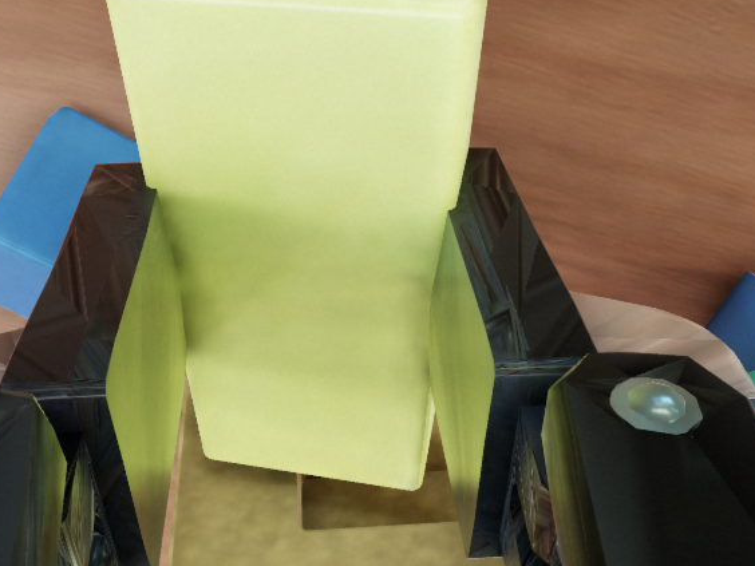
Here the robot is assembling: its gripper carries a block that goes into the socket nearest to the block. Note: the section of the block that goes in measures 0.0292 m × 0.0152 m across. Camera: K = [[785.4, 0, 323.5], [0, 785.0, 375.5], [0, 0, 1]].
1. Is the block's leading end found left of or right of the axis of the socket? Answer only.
left
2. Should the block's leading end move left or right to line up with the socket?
right
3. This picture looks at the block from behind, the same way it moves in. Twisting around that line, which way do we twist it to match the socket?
Counterclockwise.
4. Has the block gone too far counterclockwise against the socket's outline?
No
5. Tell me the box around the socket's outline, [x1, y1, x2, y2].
[294, 412, 537, 531]
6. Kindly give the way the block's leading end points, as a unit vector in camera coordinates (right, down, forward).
[0.02, 0.70, 0.72]
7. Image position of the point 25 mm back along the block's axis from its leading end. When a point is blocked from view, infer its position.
(318, 292)
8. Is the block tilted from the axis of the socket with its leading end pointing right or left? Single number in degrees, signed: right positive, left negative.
-0.7
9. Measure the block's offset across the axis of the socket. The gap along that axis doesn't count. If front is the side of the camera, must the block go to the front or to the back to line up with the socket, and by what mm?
To the back, 0.9 mm.
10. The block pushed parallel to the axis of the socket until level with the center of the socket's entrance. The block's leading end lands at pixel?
(323, 471)
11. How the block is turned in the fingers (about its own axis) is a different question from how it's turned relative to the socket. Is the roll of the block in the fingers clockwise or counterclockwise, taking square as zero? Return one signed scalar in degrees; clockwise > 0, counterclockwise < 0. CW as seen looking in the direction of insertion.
14.3
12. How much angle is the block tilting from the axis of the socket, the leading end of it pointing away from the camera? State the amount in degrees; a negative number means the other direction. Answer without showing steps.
-1.4
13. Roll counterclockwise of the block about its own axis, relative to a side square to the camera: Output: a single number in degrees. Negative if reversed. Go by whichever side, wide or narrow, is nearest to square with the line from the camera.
-13.1
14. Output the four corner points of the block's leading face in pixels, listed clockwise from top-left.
(234, 381), (435, 409), (422, 496), (202, 462)
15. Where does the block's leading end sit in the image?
(322, 434)
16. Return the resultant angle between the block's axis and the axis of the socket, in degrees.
1.6
